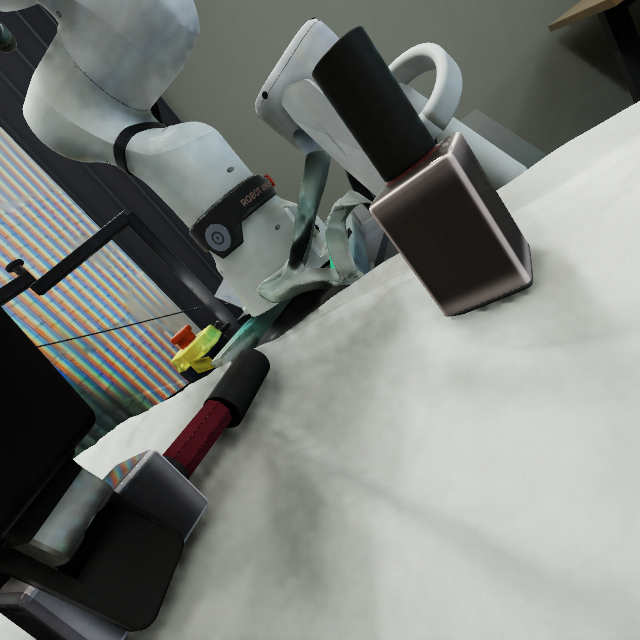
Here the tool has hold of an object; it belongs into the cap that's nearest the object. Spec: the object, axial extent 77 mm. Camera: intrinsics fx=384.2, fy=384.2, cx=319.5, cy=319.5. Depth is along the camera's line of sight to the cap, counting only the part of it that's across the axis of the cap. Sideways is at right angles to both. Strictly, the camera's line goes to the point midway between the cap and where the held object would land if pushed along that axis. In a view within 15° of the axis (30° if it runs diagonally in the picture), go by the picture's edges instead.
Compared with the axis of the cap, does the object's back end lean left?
Yes

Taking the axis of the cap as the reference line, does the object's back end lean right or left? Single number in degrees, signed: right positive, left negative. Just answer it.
-5

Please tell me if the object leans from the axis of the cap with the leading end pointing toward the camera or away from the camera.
Toward

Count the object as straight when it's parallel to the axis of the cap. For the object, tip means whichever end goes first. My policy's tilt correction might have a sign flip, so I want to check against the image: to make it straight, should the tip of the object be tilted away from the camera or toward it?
The tip should be tilted away from the camera.

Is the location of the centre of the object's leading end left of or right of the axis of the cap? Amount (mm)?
Left, 1.7 mm

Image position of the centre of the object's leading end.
(217, 411)

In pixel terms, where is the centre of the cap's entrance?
(222, 413)

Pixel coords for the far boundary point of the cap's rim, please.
(216, 422)

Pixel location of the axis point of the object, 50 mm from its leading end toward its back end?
(126, 529)

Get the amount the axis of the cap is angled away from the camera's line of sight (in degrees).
52°

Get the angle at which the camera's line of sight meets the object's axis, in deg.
56°

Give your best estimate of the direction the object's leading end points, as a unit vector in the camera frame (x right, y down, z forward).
[0.33, -0.50, 0.80]

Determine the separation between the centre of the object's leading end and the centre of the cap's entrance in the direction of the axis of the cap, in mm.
1.5 mm

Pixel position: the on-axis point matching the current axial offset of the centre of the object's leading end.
(220, 415)

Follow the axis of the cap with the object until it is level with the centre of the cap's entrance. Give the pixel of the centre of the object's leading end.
(219, 409)

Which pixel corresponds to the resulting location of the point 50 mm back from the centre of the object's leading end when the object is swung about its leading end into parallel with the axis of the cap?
(140, 532)
